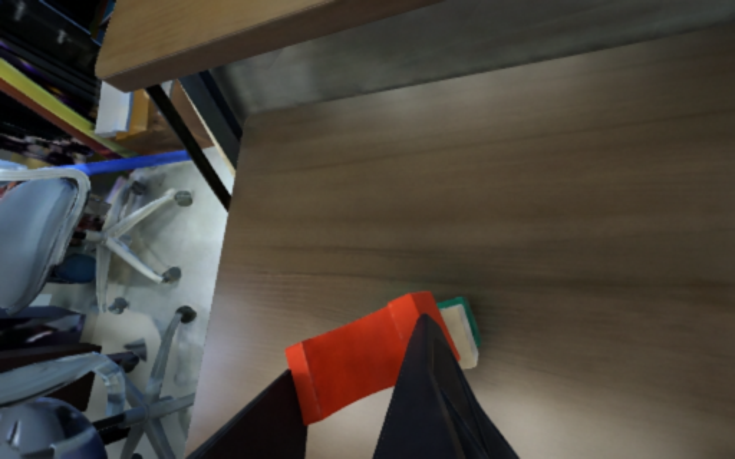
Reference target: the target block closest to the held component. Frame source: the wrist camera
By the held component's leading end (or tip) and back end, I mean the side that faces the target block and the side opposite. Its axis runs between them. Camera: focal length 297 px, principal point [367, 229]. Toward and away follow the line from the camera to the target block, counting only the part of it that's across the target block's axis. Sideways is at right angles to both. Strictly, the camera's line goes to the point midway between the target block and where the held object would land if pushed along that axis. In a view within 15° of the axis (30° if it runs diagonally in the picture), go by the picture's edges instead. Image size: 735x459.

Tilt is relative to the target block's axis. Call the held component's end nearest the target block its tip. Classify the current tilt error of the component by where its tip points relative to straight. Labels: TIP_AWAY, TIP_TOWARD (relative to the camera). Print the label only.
TIP_TOWARD
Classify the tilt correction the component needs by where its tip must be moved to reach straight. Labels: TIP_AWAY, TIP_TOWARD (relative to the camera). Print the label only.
TIP_AWAY
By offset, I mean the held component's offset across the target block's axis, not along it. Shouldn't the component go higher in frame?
No
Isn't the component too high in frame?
Yes
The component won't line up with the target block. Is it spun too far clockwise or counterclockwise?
It's spun 7° too far counterclockwise.
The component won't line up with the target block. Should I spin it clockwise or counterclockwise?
Spin it 7° clockwise.
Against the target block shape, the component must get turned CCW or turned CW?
CW
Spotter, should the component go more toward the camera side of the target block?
Yes
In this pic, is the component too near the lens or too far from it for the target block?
Too far
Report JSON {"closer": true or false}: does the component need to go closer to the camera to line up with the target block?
{"closer": true}
